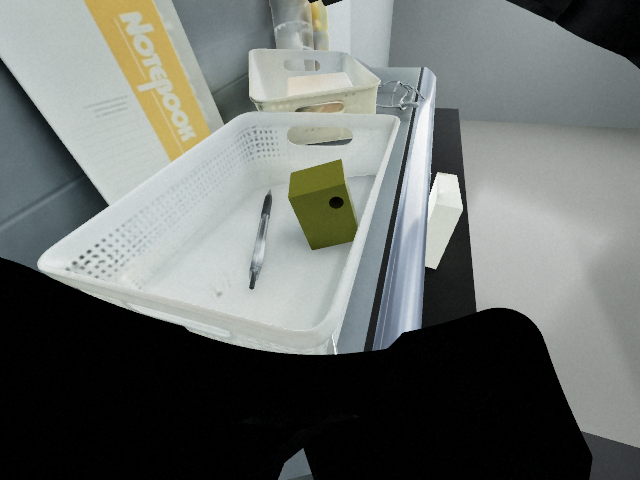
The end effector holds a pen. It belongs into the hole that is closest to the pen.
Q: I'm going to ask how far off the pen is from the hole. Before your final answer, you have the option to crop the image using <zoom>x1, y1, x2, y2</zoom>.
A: <zoom>140, 100, 430, 390</zoom>
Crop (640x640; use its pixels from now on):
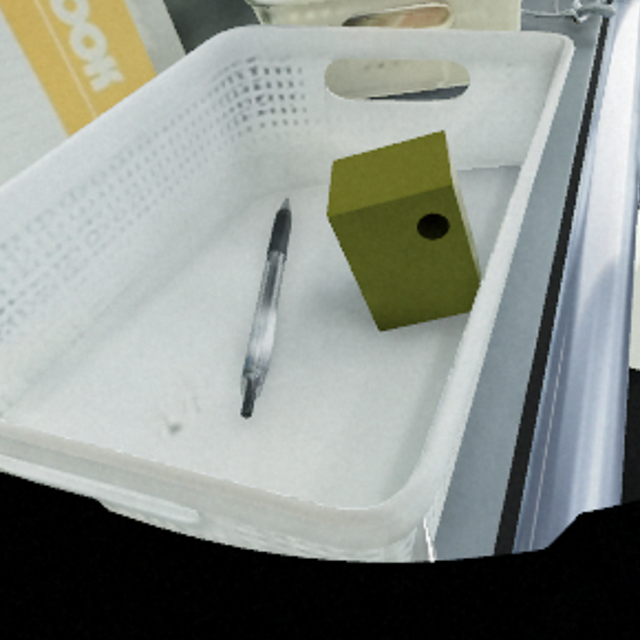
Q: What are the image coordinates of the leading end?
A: (421, 521)
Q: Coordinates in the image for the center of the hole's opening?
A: (433, 226)
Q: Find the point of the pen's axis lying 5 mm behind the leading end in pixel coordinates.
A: (423, 543)
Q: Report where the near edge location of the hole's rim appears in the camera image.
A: (432, 213)
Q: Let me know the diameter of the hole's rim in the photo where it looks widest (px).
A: 33
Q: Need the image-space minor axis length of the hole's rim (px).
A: 26
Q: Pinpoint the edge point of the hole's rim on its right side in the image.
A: (449, 225)
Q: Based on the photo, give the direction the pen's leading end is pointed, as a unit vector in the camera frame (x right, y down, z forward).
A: [-0.02, -0.69, 0.72]
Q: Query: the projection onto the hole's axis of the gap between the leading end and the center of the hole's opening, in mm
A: 116.0
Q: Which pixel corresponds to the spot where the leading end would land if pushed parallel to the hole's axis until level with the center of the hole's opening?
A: (406, 213)
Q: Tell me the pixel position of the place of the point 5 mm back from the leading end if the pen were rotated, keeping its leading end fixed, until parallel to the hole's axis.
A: (423, 543)
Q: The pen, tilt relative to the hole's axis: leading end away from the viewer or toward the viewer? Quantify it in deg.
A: Unclear from this view: probably between 21° toward and 10° away. A closer look or another angle would help.
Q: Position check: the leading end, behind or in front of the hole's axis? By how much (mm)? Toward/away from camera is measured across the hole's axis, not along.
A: 6.8 mm in front
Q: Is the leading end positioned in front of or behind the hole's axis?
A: in front
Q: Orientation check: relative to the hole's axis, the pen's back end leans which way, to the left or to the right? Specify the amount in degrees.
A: Hard to tell from this view: probably between 26° left and 5° right. I'd look again from closer, or from another side.
